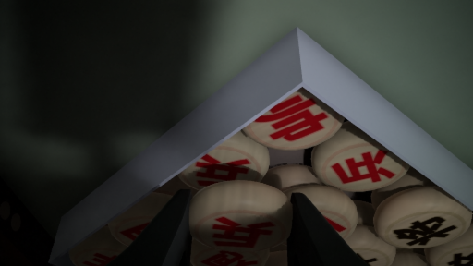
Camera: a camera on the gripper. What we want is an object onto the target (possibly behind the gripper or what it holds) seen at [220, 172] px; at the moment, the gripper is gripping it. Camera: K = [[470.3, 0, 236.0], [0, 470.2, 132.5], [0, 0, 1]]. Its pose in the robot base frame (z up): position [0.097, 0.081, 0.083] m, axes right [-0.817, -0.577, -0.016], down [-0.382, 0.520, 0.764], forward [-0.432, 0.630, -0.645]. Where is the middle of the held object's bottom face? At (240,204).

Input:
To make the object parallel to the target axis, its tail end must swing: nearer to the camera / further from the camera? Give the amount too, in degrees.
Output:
nearer, 1 degree
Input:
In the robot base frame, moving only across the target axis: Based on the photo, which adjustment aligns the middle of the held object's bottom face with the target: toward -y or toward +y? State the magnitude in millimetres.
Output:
+y, 5.3 mm
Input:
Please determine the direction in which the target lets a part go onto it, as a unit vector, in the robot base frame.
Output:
[0.00, 0.00, -1.00]
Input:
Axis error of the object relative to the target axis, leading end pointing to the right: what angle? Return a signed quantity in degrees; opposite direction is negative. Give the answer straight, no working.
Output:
0
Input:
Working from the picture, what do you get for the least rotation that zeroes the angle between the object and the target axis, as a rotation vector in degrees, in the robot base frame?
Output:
[1, 0, 0]
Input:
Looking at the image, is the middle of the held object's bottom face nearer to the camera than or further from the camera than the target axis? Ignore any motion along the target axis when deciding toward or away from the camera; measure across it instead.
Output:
nearer
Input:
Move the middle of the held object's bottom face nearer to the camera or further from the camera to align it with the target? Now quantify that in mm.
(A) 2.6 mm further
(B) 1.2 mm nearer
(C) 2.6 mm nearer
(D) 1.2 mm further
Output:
A
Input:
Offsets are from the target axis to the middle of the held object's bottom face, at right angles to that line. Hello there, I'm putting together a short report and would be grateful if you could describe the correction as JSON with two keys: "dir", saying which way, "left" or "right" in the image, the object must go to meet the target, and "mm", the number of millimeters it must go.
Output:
{"dir": "left", "mm": 5.6}
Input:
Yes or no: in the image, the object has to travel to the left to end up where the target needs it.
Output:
Yes
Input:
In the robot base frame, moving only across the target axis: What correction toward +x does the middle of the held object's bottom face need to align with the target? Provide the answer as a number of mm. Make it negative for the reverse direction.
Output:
3.2
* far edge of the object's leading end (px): (239,228)
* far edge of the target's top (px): (220,197)
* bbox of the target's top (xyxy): [174, 143, 266, 196]
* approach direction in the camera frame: [0.02, -0.76, 0.64]
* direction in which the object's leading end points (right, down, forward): [0.02, -0.78, 0.63]
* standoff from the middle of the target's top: 11.5 mm
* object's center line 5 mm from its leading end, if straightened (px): (240,221)
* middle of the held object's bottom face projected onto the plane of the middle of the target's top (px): (241,166)
